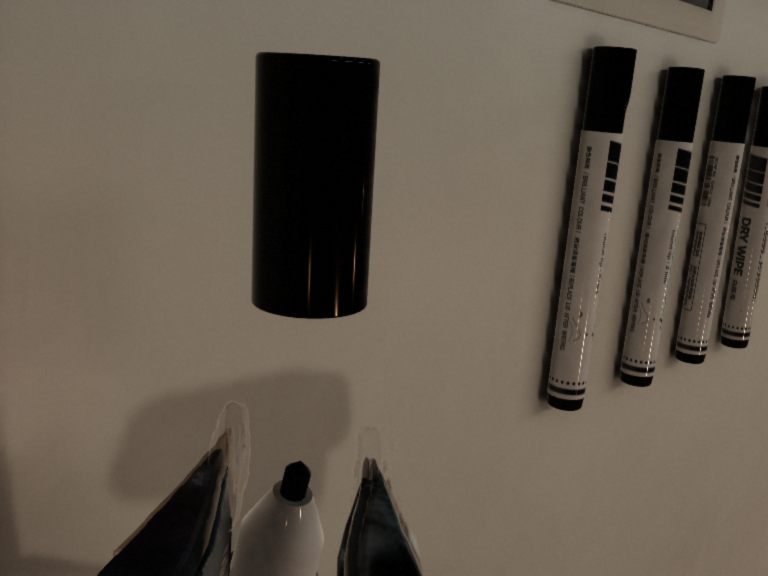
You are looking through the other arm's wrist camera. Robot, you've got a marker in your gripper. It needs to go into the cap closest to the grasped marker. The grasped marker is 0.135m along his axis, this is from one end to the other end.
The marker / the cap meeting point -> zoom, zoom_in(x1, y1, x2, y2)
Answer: zoom_in(30, 116, 490, 576)
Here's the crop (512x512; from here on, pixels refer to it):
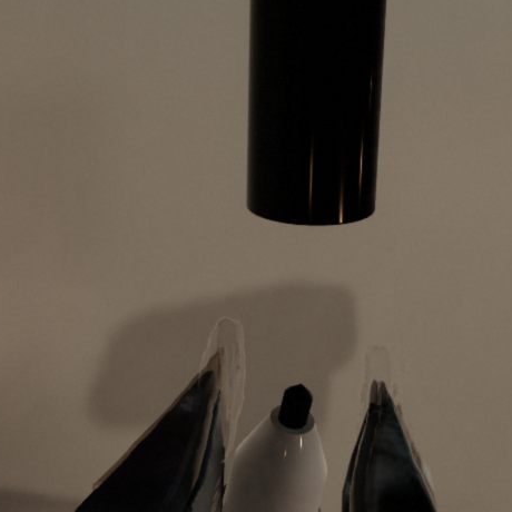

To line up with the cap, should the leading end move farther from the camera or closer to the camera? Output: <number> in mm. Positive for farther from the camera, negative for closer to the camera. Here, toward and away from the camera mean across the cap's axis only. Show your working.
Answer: Leading end at (301, 383), cap at (311, 207)
Gap along the axis ≈ 25.8 mm
Pushed straight in, it lands at (308, 193)
Its miss has a component of 13.5 px farther from the camera
Scale that way ≈ 2.21 px/mm
Offset = 13.5 / 2.21 = 6.1 mm
So: -6.1

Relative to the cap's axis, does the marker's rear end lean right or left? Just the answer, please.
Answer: Left

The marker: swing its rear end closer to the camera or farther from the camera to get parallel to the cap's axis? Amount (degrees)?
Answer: 11° closer

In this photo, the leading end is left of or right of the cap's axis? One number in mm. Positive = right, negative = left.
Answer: -0.4

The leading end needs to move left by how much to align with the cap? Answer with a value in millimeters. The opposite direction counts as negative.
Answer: -0.4

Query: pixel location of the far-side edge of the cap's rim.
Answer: (311, 192)

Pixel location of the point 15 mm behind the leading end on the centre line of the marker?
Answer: (279, 469)

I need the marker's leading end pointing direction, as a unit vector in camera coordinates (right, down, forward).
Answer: [0.24, -0.88, -0.42]

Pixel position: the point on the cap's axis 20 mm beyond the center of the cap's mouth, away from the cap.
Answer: (305, 363)

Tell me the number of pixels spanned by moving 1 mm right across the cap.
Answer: 8.6
